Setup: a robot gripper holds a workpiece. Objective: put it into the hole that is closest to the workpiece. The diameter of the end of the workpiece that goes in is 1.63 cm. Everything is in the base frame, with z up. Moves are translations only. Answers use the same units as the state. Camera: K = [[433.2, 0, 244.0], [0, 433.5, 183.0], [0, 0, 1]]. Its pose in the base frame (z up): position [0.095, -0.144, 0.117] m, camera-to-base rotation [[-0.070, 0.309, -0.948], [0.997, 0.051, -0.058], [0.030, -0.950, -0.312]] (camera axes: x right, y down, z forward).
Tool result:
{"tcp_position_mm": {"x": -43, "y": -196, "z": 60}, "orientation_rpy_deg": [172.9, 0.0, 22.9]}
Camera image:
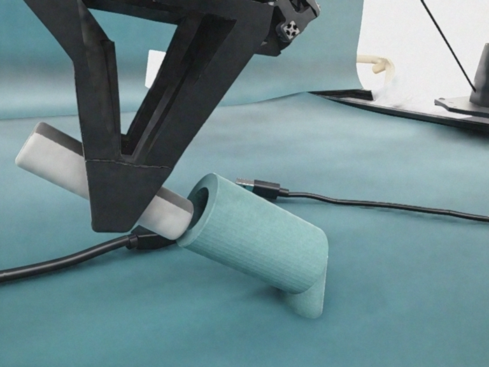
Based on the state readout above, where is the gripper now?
{"x": -43, "y": -196, "z": 60}
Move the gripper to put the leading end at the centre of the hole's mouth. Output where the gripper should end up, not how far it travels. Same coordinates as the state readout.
{"x": -44, "y": -191, "z": 65}
